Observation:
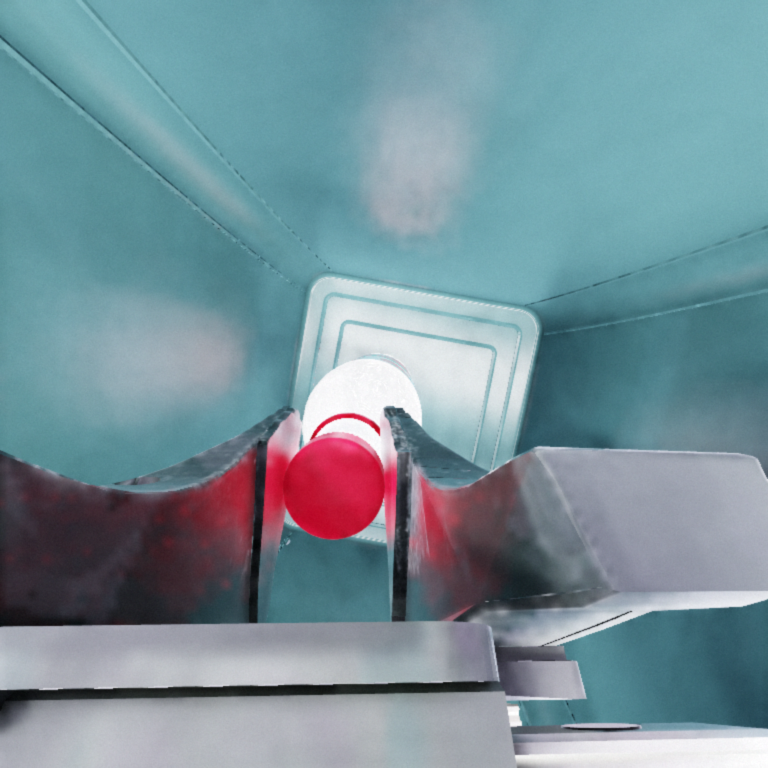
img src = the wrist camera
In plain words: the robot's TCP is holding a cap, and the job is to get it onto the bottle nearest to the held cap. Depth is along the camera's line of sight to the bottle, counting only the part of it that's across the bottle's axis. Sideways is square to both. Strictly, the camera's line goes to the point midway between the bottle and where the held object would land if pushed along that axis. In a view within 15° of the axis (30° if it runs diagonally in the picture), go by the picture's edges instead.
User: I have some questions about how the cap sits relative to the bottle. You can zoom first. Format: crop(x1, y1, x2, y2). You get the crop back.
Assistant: crop(240, 360, 410, 530)
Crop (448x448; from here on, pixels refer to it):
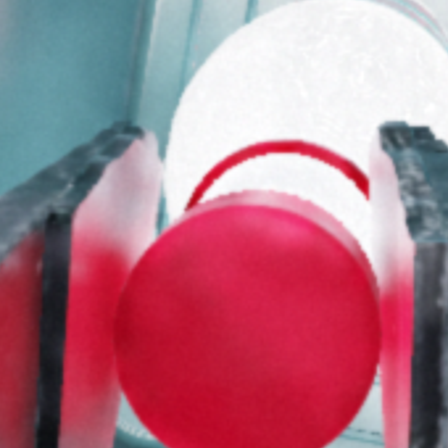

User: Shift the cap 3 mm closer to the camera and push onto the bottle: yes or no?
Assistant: No. Swing the cap's tail end 7° farther from the camera, pivoting on its leading end. Then make that move, and push it straight on.

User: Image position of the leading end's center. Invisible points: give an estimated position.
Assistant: (257, 313)

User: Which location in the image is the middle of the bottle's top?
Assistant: (272, 275)

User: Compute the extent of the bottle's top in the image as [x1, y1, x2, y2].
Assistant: [180, 184, 364, 364]

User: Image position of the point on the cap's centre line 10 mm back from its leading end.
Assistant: (249, 334)

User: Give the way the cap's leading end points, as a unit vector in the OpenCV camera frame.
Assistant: [-0.02, 0.00, 1.00]

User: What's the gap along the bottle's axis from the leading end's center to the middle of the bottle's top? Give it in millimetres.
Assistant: 8 mm

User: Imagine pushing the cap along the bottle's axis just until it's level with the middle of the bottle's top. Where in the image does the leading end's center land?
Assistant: (265, 293)
